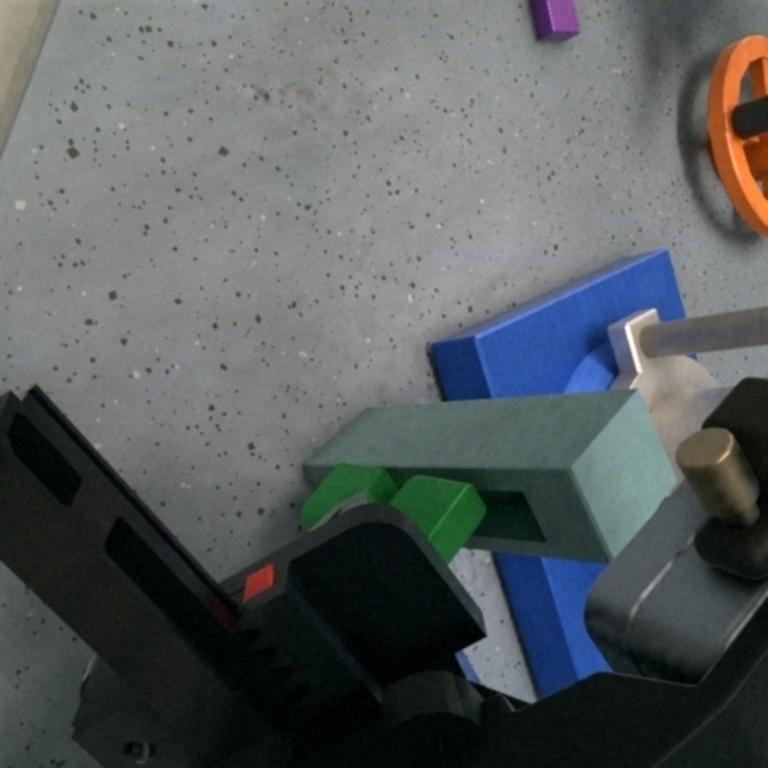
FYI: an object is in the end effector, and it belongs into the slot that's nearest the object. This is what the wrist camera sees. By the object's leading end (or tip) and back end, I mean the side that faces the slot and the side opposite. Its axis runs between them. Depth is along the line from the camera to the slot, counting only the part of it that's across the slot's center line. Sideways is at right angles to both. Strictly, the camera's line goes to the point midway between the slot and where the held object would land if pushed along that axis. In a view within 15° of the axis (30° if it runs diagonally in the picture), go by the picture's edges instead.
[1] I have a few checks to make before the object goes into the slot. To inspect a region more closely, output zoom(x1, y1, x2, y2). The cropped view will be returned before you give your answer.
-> zoom(150, 250, 600, 700)
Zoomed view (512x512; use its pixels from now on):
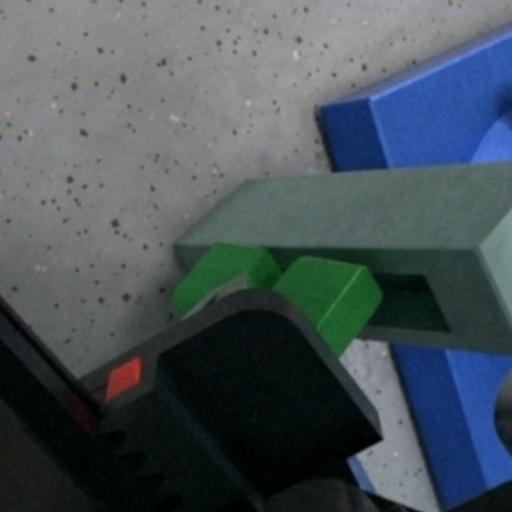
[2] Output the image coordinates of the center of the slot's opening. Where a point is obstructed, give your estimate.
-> (346, 298)
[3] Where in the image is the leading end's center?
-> (296, 265)
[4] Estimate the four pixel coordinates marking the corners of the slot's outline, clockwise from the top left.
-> (256, 268), (424, 274), (452, 333), (283, 317)
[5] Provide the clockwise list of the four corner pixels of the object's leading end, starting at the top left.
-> (218, 237), (365, 262), (386, 297), (239, 267)
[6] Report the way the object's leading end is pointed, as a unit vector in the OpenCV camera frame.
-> [0.59, -0.66, 0.47]
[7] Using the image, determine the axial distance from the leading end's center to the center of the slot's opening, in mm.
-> 2.4 mm
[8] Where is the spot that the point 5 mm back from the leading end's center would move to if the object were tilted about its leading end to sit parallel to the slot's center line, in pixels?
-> (282, 279)
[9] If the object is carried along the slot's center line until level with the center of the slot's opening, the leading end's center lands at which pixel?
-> (302, 258)
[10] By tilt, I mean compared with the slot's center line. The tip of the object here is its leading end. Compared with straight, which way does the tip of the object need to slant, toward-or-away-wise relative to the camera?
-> Away from the camera
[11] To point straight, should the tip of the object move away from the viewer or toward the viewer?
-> away
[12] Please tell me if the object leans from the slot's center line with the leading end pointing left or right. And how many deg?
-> left, 6 degrees
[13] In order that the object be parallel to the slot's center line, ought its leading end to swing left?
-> no
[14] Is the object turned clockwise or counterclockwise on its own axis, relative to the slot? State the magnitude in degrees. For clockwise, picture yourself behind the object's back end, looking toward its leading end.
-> clockwise, 6 degrees
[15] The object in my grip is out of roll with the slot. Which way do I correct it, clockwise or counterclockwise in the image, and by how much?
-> Counterclockwise, by 6°.
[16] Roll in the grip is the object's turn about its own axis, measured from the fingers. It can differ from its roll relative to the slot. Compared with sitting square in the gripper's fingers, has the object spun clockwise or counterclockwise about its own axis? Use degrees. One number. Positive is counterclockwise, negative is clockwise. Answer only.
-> -6
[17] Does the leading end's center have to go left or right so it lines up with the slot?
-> right
